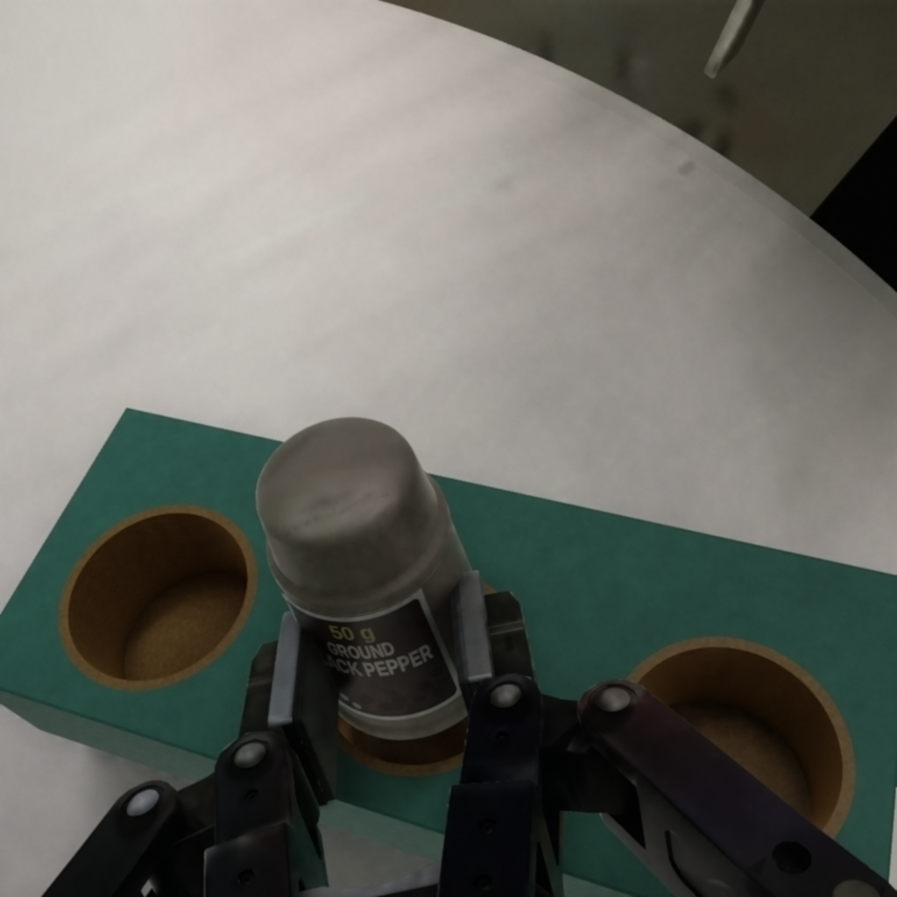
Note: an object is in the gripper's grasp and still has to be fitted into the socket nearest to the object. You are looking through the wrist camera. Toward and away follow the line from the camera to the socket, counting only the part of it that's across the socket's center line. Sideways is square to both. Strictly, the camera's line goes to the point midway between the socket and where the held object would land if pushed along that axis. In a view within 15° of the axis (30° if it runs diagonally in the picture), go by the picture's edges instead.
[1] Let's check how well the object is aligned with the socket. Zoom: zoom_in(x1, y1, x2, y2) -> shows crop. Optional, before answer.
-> zoom_in(210, 400, 640, 830)
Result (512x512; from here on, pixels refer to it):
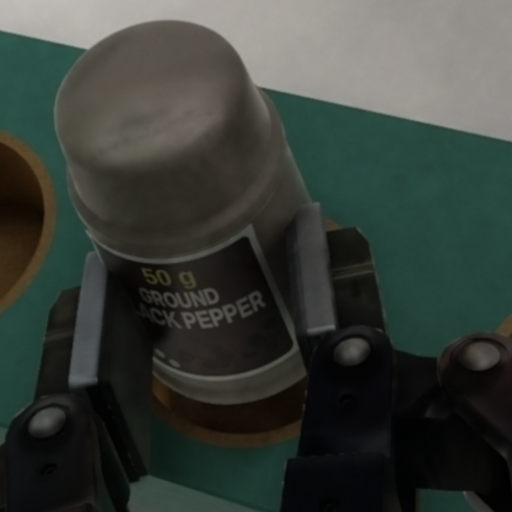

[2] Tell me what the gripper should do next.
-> Tilt the object's tail end 9 degrees towards the camera, pivoting on its leading end. Then guide it straight in.
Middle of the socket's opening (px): (247, 314)
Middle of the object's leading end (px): (239, 302)
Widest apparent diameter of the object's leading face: 221 px
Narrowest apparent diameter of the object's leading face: 188 px
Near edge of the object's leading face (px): (276, 396)
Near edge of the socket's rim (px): (291, 424)
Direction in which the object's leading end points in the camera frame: [0.18, 0.66, 0.73]
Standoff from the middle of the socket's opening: 7 mm
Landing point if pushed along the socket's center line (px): (244, 314)
